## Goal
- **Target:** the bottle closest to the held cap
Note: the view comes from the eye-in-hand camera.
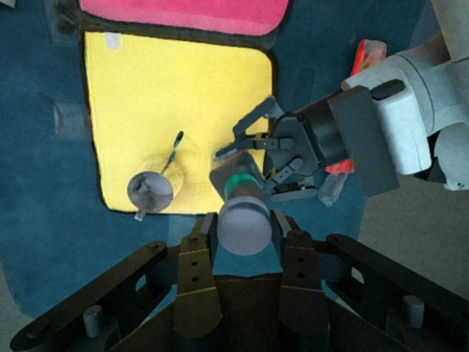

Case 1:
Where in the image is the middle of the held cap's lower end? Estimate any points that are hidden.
[243, 218]
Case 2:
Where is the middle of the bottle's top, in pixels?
[250, 213]
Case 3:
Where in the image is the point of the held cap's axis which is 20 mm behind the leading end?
[244, 233]
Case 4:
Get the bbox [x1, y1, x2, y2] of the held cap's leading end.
[218, 194, 269, 239]
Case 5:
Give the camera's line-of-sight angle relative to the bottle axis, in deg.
30 deg
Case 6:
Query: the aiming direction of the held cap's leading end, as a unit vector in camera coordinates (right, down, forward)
[0.02, -0.33, 0.94]
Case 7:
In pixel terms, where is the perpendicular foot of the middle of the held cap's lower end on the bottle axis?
[253, 222]
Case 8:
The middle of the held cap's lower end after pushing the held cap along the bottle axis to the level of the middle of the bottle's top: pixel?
[241, 209]
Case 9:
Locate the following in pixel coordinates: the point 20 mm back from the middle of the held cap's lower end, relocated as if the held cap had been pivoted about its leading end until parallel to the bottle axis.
[247, 232]
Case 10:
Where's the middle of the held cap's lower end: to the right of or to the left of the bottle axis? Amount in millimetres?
Left, 6.3 mm
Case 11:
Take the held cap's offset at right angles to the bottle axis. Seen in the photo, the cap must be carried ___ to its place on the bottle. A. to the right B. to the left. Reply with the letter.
A
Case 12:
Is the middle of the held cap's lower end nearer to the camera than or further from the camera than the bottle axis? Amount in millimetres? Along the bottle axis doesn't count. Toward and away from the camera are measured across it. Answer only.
Nearer, 6.3 mm
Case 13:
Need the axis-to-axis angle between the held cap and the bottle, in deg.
6 deg
